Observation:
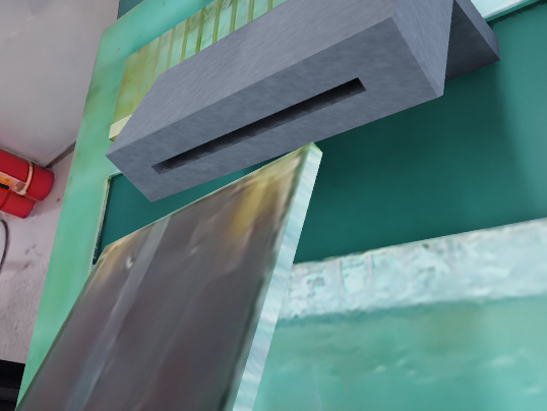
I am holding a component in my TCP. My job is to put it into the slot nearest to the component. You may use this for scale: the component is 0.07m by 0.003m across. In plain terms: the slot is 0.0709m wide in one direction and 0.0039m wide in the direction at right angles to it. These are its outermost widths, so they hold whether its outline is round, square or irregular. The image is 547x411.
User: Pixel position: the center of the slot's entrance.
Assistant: [242, 133]

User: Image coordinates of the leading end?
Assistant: [193, 207]

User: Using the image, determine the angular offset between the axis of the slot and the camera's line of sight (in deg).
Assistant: 44 degrees

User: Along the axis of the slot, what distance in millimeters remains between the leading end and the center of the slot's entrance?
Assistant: 32.7 mm

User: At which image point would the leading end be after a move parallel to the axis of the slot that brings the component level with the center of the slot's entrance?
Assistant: [238, 116]

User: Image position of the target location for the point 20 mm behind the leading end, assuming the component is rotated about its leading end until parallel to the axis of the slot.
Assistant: [158, 280]

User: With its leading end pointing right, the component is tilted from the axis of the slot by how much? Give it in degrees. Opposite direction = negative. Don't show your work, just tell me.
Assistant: -1

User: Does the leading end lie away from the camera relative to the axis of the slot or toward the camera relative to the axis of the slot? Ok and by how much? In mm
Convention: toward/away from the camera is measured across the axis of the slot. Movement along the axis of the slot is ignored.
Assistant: Toward, 4.8 mm

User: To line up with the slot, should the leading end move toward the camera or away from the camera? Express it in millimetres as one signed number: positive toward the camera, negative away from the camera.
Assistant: -4.8

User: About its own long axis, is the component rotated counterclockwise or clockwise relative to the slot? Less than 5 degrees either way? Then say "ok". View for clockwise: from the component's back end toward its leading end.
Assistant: Counterclockwise
